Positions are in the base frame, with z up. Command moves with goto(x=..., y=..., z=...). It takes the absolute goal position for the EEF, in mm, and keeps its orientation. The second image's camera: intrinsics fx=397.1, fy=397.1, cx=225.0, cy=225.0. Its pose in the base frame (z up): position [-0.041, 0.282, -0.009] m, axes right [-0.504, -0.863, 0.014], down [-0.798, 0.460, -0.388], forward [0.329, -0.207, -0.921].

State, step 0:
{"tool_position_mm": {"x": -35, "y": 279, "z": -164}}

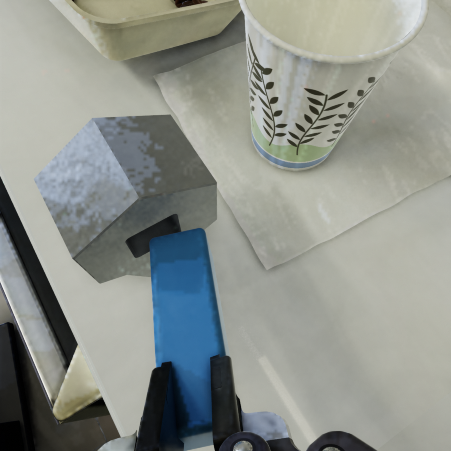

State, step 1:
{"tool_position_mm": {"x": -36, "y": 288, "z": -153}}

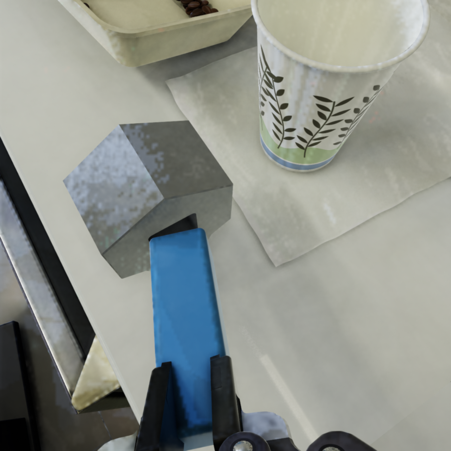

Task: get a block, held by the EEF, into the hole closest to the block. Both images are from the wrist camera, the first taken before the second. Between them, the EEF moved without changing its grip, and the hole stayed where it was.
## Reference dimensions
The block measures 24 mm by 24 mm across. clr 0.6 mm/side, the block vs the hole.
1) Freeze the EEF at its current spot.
goto(x=-36, y=288, z=-153)
